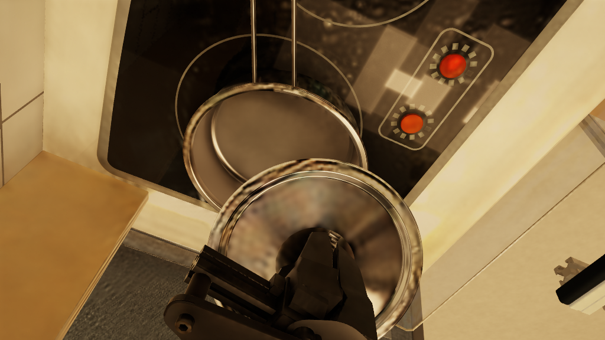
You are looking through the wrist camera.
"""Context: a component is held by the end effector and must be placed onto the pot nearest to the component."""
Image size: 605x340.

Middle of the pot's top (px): (273, 169)
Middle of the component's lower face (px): (314, 262)
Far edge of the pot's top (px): (264, 232)
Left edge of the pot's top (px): (181, 151)
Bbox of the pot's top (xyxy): [182, 83, 368, 234]
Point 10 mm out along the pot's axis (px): (270, 181)
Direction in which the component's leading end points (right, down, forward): [-0.02, -0.21, 0.98]
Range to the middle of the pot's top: 22.0 cm
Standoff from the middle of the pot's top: 44.1 mm
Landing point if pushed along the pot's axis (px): (322, 199)
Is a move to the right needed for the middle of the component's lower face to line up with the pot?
No
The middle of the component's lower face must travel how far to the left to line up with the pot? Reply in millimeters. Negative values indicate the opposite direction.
28.8
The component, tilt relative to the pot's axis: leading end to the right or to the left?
Left
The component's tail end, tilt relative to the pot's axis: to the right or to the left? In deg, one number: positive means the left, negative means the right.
-3
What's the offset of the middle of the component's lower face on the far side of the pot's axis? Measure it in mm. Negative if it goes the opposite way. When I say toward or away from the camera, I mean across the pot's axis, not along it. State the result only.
14.8
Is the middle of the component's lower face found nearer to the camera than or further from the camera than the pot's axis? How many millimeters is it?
Further, 14.8 mm
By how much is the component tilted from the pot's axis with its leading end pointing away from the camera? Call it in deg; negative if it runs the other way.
26
